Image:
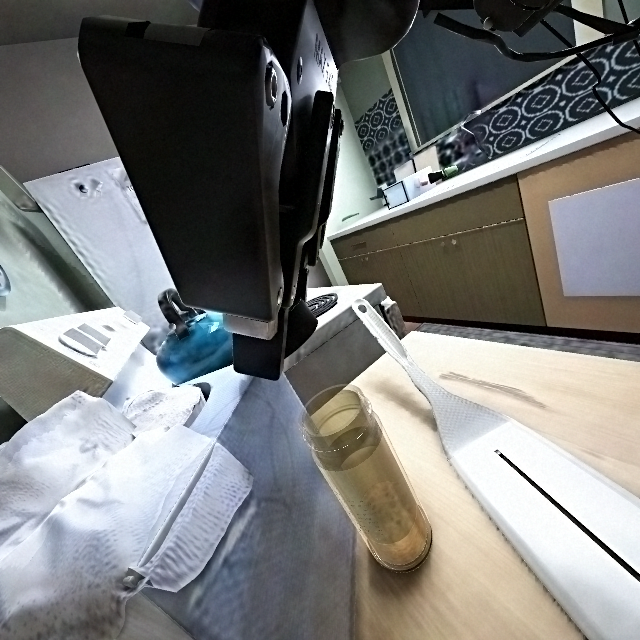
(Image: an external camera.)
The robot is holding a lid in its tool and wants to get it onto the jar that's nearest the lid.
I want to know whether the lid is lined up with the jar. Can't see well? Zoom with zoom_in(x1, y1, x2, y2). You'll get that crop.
zoom_in(220, 300, 400, 480)
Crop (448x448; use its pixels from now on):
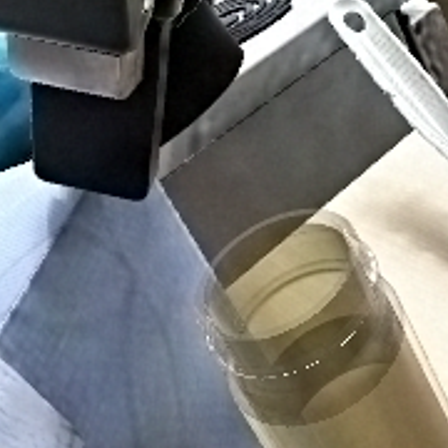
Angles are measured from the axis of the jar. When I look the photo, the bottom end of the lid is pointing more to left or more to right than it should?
right
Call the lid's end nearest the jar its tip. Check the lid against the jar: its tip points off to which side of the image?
Right
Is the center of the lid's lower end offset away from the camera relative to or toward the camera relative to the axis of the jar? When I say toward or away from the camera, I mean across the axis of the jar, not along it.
away
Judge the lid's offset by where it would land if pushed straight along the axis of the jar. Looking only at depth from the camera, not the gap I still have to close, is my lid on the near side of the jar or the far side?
It's on the far side.
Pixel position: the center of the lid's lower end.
(163, 107)
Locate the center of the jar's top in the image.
(274, 268)
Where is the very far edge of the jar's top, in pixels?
(250, 227)
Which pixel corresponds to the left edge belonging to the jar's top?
(195, 317)
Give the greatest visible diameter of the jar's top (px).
180 px
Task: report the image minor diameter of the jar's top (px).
107 px
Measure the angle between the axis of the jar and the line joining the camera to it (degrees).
55°
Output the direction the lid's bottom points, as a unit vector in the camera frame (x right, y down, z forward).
[0.55, 0.78, 0.28]
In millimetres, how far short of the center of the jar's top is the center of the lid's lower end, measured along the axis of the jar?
35.3 mm
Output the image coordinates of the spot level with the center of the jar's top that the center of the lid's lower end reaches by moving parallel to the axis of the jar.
(236, 235)
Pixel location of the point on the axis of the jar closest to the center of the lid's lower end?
(195, 126)
